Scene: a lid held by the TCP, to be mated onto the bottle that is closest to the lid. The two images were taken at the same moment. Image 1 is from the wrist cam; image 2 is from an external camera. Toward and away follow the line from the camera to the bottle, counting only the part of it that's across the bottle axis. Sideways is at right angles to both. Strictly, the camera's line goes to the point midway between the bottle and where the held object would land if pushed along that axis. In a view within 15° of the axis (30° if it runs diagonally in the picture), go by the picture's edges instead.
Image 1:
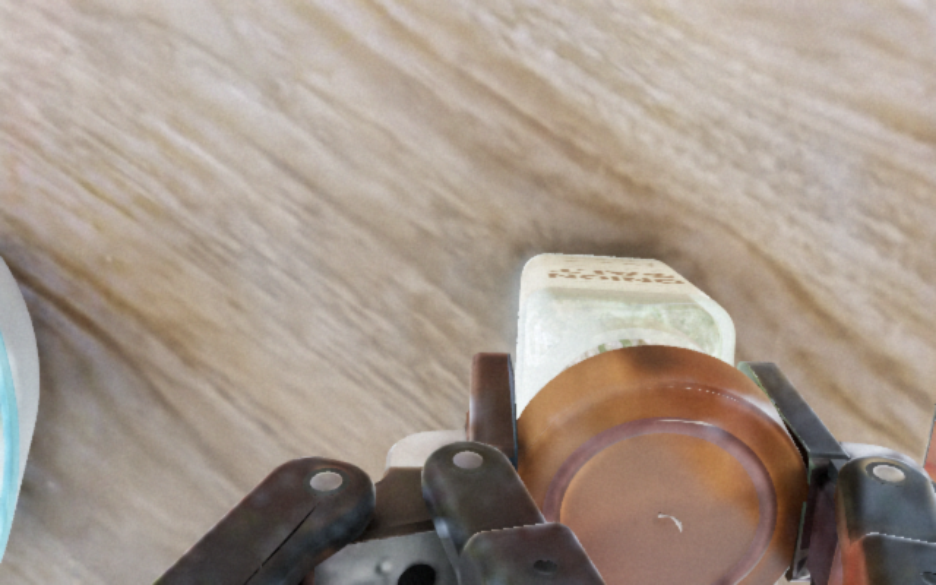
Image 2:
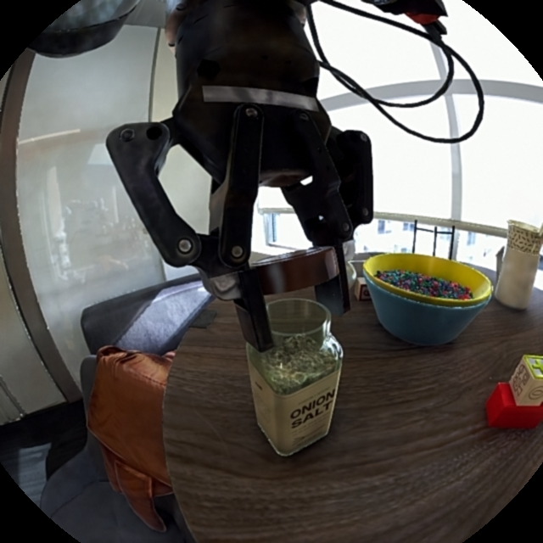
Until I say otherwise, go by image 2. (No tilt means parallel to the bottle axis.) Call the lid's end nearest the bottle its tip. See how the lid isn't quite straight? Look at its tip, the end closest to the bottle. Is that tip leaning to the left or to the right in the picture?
Right
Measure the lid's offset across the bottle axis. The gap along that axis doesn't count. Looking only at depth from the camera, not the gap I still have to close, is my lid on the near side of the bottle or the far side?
It's on the far side.
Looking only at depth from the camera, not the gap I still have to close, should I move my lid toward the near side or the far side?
Toward the near side.
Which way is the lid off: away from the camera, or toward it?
away
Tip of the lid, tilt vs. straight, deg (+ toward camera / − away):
10°
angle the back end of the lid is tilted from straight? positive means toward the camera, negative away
-10°
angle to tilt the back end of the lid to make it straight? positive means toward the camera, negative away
+10°
